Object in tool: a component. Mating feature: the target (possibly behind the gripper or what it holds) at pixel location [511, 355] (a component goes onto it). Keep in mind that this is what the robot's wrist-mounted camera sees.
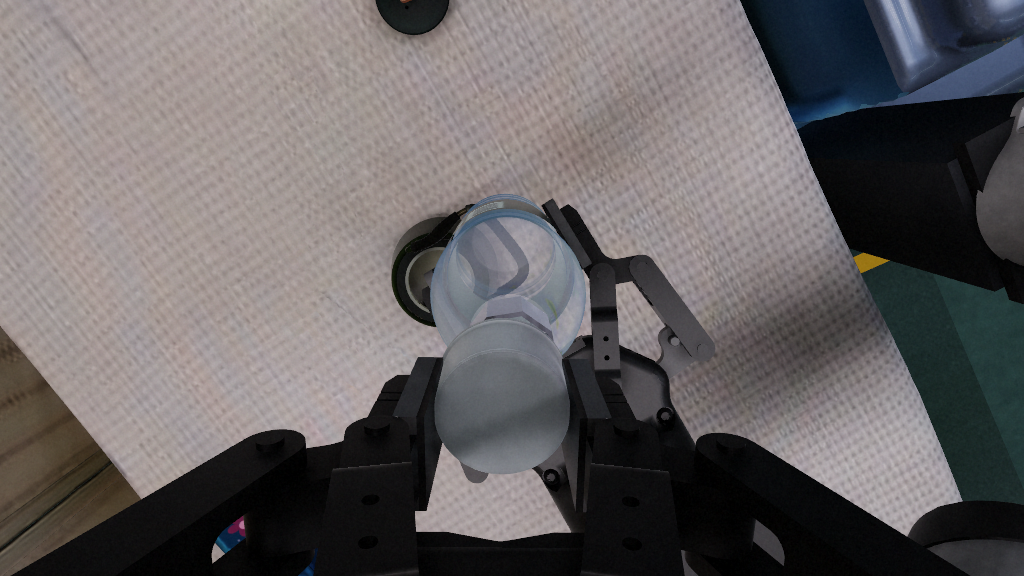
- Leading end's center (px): [502, 378]
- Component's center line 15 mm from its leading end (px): [502, 403]
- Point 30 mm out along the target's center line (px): [513, 399]
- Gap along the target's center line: 13.1 mm
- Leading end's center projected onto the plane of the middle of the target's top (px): [502, 360]
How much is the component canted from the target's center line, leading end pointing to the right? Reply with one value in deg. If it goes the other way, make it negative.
0
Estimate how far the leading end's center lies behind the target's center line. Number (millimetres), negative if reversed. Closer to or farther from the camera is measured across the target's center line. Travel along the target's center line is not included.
+1.5
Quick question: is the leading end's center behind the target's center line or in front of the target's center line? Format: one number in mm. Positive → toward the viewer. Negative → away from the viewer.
-1.5
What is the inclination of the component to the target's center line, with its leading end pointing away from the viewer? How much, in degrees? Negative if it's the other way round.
-1
